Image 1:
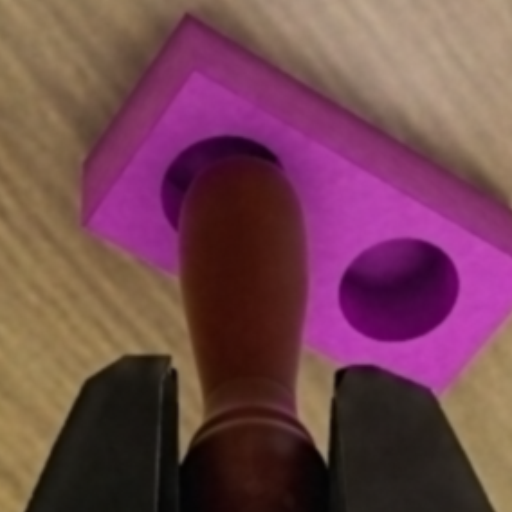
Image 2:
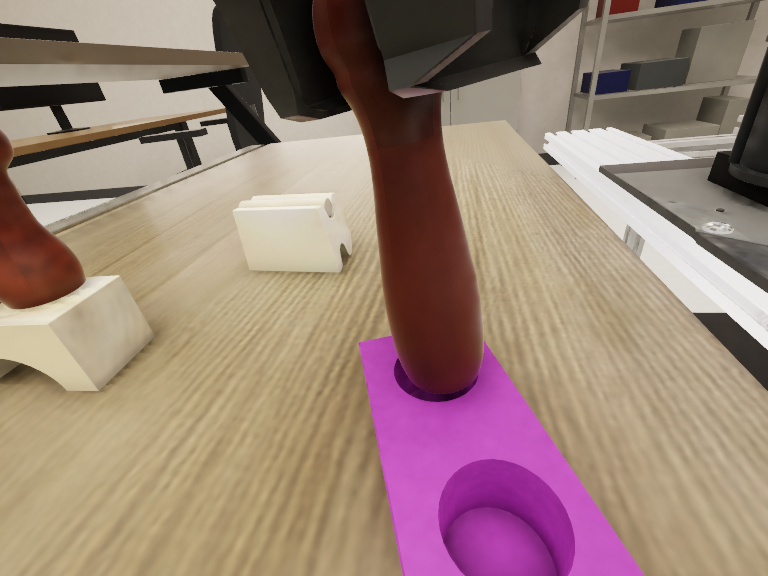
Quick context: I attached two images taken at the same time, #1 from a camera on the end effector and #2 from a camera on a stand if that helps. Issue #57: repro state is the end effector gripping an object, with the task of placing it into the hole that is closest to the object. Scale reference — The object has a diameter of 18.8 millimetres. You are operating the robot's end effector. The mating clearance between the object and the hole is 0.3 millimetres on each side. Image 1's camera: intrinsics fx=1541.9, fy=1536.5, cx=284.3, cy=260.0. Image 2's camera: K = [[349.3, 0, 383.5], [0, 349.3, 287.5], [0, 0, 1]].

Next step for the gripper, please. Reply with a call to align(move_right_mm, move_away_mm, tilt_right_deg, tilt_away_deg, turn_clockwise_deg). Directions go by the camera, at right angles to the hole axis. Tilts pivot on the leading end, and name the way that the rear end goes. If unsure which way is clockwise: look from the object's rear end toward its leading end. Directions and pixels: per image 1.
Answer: align(-2.2, -0.4, 4, -4, 0)
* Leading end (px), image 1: (241, 199)
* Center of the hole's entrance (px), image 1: (225, 193)
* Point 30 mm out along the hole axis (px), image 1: (241, 297)
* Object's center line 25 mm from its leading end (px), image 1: (245, 298)
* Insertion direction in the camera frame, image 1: [-0.10, -0.50, 0.86]
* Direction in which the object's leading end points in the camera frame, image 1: [-0.05, -0.57, 0.82]
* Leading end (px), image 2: (443, 366)
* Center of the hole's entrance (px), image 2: (435, 368)
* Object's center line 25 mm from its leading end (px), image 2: (426, 271)
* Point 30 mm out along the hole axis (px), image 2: (429, 251)
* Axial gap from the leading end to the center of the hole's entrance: 2.0 mm
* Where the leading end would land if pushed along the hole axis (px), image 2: (443, 372)
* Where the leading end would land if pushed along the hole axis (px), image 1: (240, 193)
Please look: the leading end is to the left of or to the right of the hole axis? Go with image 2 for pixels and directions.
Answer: Right
